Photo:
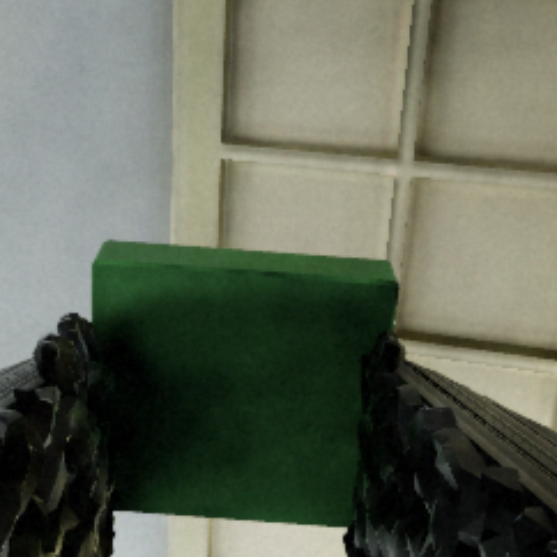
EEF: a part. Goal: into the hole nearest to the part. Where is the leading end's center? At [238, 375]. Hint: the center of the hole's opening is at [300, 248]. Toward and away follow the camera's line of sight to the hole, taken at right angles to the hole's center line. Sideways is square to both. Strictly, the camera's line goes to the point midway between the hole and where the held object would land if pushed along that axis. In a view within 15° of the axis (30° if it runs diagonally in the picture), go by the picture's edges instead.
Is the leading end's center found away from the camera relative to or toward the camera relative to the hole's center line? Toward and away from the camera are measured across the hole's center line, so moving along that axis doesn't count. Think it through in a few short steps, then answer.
Leading end at [238, 375], hole at [300, 248]
Gap along the axis ≈ 54.8 mm
Pushed straight in, it lands at [323, 198]
Its miss has a component of 55.6 px toward the camera
Scale that way ≈ 5.9 px/mm
Offset = 55.6 / 5.9 = 9.4 mm
=> Toward

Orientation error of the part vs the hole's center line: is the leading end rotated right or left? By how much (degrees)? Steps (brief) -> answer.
Leading end at [238, 375]
10 mm back along its center line: [233, 440]
If it were straight, that would be at [208, 435]
The difference has a component of 24.1 px right
At about 12.15 px/mm, that's 24.1 / 12.15 = 2.0 mm
Its tail end leans asin(2.0 / 10) = 12° that way, so its leading end points left
=> 12 deg left

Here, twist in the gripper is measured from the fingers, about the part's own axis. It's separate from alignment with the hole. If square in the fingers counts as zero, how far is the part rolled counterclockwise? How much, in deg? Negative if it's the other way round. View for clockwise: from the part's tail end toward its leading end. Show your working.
Across its leading end, its midline runs from [101, 364] to [375, 385]
Square in the fingers, that would run from [101, 368] to [376, 381]
So it's rolled about 2° clockwise
=> -2

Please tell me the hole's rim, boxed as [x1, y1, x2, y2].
[214, 156, 395, 338]

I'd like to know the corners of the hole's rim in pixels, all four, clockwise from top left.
[218, 156], [395, 174], [379, 338], [214, 314]

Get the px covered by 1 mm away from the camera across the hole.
5.7

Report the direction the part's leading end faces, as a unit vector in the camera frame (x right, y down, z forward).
[0.03, -0.34, 0.94]
